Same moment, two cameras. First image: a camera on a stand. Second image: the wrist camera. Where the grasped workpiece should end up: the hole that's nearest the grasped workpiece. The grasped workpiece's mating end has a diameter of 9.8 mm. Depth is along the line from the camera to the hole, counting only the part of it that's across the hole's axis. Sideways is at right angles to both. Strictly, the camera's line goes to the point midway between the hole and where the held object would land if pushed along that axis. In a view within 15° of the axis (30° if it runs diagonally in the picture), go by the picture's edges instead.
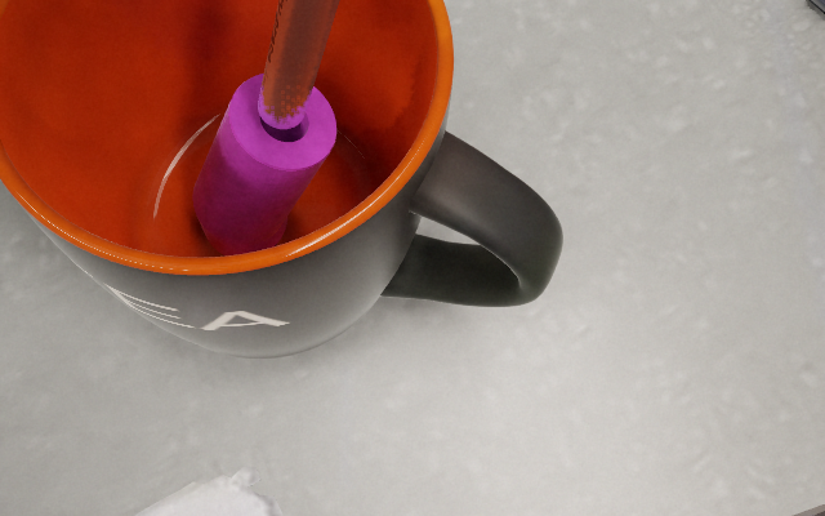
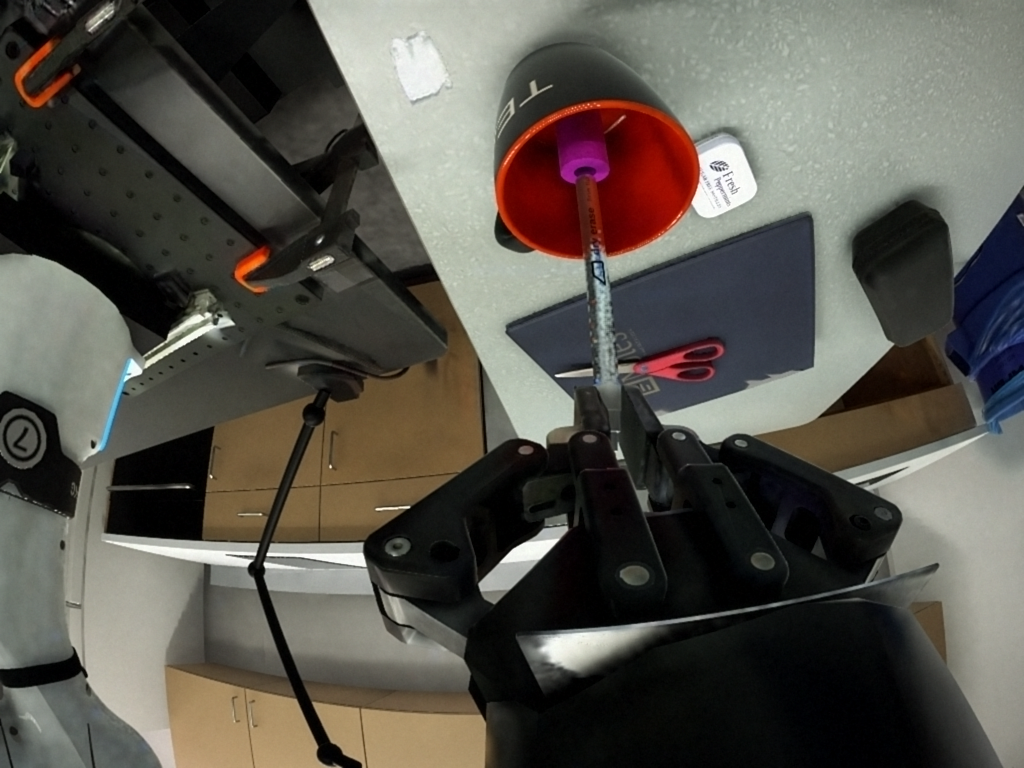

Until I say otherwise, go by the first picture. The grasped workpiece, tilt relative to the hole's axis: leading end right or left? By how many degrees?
6° right
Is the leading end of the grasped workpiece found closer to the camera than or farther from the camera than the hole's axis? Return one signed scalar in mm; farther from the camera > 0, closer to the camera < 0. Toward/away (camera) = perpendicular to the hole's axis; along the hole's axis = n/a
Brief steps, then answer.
The first picture: leading end at [281, 109], hole at [284, 119]
The second picture: leading end at [585, 179], hole at [585, 172]
Let g be the gap along the axis, d the offset away from the first picture's camera, and s the offset to the right in the first picture
s ≈ -1.6 mm
In the first picture it looks 1.5 mm out along the axis: 0.55 g + 0.83 d + 0.01 s = 1.5
In the second picture it looks 3.5 mm out along the axis: 0.85 g + 0.36 d + 0.38 s = 3.5
Solving: g = 5.6 mm, d = -1.9 mm
Answer: -1.9
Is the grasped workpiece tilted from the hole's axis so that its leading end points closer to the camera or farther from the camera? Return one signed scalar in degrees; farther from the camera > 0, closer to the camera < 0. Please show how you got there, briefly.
If it were straight, the grasped workpiece would be seen about 34° from end-on
It's seen about 29° from end-on
Its rear end leans 34 - 29 = 5° closer to the camera, so its leading end points farther from the camera
Answer: +5
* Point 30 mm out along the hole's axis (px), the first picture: [327, 40]
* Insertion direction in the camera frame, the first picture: [-0.38, 0.36, 0.85]
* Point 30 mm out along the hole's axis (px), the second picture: [591, 228]
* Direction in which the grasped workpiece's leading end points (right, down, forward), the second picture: [-0.02, -0.97, 0.24]
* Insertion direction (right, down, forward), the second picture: [-0.04, -0.99, 0.09]
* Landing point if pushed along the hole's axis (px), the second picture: [584, 169]
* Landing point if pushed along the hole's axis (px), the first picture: [274, 122]
